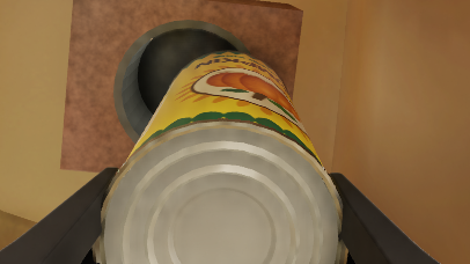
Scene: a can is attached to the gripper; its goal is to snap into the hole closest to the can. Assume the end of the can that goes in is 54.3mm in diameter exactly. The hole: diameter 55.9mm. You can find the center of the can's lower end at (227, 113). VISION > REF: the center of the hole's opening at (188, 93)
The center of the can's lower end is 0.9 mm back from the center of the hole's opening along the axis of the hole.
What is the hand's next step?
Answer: Shift the can 18 mm left and 5 mm closer to the camera. Then guide it straight in.
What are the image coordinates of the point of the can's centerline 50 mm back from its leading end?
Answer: (225, 165)
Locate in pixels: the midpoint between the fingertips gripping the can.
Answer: (224, 189)
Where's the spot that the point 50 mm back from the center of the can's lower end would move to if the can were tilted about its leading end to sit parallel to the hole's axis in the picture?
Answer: (225, 166)
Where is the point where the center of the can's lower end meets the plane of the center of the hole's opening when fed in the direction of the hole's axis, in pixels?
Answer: (227, 112)
